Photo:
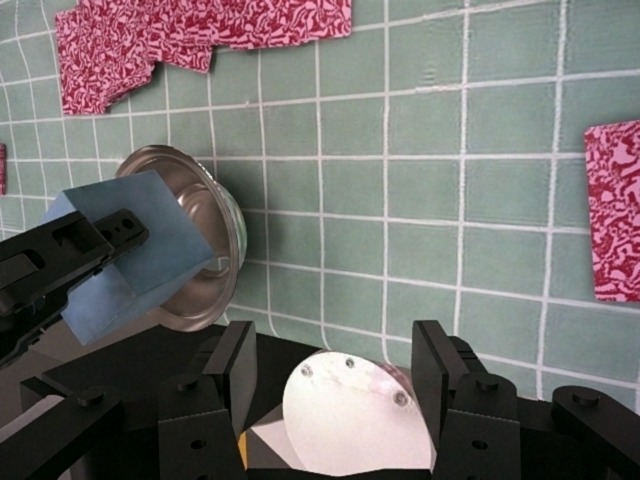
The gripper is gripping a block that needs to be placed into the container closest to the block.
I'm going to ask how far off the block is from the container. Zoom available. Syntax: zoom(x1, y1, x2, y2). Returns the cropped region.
zoom(0, 40, 390, 430)
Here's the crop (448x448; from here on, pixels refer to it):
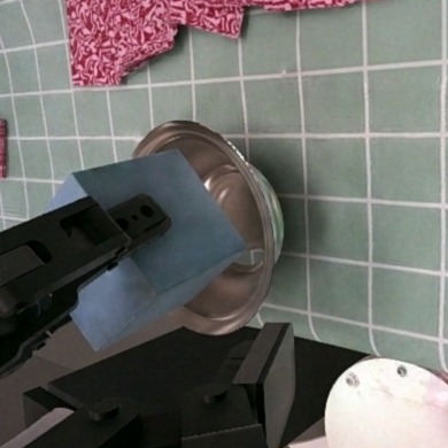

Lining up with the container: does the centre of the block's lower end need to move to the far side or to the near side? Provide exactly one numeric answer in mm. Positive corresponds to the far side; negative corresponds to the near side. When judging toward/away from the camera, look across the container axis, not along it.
8.1

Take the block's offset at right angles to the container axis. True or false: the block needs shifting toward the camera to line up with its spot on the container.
False

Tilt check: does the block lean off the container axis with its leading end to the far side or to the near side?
far side

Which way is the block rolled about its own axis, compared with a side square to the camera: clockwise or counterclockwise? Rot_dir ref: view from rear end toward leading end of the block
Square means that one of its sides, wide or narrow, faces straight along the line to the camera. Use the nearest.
counterclockwise

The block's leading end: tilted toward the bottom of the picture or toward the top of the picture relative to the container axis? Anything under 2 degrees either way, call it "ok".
up

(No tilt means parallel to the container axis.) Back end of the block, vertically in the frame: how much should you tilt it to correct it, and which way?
6°, up

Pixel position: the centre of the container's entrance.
[190, 231]

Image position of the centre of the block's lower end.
[183, 228]

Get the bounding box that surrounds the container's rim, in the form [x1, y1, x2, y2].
[123, 124, 271, 331]

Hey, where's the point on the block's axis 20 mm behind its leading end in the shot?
[158, 238]

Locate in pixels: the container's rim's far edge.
[128, 246]

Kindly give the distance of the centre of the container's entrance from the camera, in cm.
37.3 cm

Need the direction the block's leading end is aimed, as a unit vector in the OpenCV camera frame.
[0.45, -0.28, 0.85]

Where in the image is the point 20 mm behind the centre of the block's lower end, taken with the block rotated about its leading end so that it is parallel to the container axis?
[155, 234]

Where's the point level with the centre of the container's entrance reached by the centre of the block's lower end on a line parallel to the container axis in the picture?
[198, 224]
